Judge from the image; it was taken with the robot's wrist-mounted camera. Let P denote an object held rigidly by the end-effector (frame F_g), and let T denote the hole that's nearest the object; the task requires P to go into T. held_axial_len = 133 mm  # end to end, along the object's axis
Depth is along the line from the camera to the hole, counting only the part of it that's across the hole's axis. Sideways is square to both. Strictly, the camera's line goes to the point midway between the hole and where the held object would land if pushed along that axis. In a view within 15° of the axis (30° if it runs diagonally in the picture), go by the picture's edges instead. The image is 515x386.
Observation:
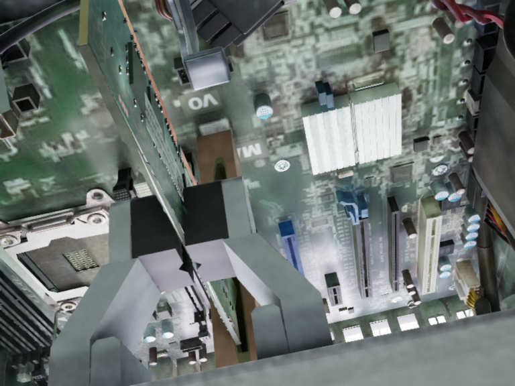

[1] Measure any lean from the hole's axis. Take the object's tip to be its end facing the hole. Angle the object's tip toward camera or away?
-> toward
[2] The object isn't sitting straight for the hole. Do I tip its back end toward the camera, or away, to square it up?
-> Away
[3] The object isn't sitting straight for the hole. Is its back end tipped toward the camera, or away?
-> Toward
